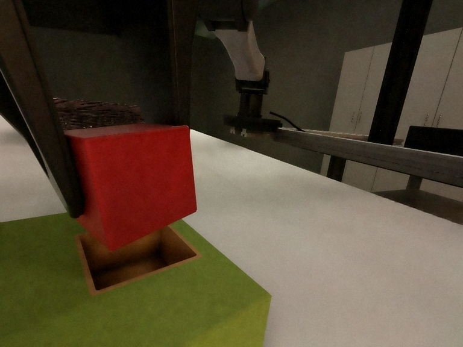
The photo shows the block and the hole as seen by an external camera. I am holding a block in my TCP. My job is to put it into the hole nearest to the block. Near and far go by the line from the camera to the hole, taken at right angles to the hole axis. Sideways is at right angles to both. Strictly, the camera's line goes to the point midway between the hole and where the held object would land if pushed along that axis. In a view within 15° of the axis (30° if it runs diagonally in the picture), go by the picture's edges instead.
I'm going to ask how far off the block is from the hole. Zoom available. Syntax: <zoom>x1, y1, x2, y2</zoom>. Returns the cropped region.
<zoom>10, 70, 260, 320</zoom>
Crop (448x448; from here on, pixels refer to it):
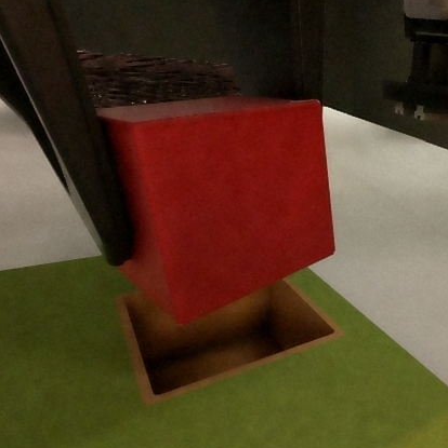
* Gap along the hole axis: 11.1 mm

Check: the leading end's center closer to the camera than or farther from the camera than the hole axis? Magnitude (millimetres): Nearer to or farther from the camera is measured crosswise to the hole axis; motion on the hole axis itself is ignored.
Farther, 0.2 mm
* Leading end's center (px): (226, 260)

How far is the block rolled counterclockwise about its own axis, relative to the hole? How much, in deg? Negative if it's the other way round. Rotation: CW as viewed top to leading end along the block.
10

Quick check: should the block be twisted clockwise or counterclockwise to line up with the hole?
clockwise
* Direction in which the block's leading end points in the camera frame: [0.04, 0.96, 0.29]

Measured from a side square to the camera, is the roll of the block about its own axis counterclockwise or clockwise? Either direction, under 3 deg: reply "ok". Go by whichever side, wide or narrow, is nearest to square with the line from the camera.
Counterclockwise
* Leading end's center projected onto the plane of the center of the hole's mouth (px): (226, 313)
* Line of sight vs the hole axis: 58 deg

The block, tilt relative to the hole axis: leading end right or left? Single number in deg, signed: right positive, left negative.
9

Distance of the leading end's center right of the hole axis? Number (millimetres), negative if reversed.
-0.2
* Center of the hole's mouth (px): (227, 314)
